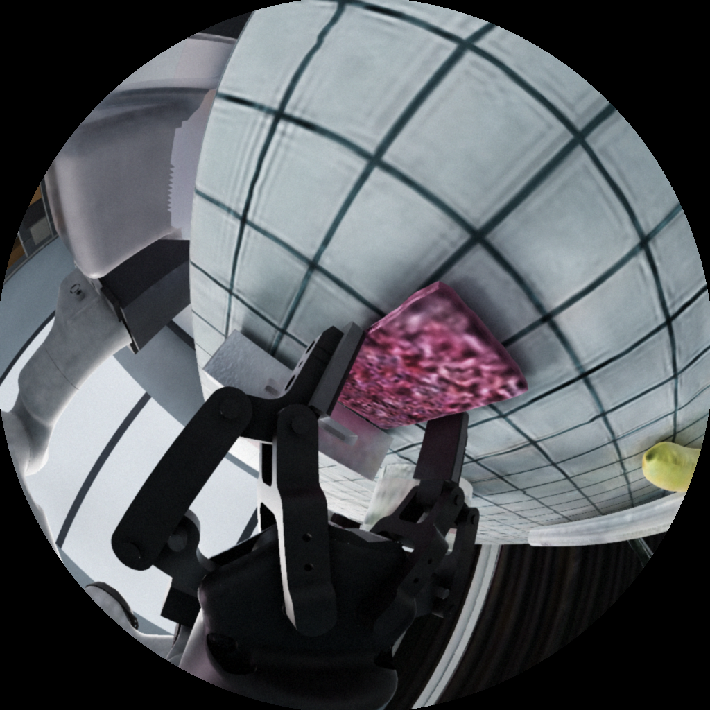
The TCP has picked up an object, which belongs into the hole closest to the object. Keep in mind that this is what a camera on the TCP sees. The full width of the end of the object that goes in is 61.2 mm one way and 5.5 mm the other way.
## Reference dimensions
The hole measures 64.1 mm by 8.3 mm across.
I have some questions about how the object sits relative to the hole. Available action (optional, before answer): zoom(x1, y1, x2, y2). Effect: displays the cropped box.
zoom(200, 170, 630, 600)
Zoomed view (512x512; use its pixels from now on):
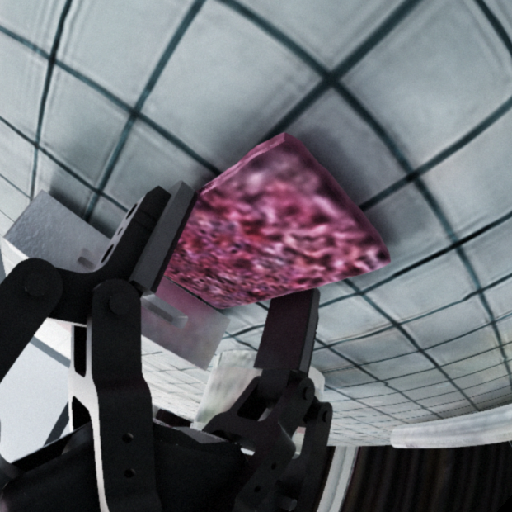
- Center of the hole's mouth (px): (133, 290)
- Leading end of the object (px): (176, 279)
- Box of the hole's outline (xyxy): [75, 247, 187, 328]
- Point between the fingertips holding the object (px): (243, 252)
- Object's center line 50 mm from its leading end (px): (248, 252)
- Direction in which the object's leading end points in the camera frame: [-0.55, 0.35, 0.76]
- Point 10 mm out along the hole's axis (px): (137, 288)
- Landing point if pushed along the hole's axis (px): (172, 280)
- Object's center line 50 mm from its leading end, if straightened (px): (228, 260)
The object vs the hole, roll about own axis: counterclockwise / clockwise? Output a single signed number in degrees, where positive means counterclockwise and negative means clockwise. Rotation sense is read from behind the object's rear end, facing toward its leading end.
+4
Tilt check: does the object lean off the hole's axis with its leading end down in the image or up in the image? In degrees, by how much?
0°
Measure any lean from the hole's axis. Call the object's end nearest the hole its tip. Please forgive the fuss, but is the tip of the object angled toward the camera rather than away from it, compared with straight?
Yes
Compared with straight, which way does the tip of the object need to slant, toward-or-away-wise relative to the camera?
Away from the camera
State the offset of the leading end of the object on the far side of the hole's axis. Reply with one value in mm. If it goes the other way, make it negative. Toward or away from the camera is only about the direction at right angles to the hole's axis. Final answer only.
+21.4
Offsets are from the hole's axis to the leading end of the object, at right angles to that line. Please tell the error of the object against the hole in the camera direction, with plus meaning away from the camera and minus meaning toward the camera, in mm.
+21.4 mm
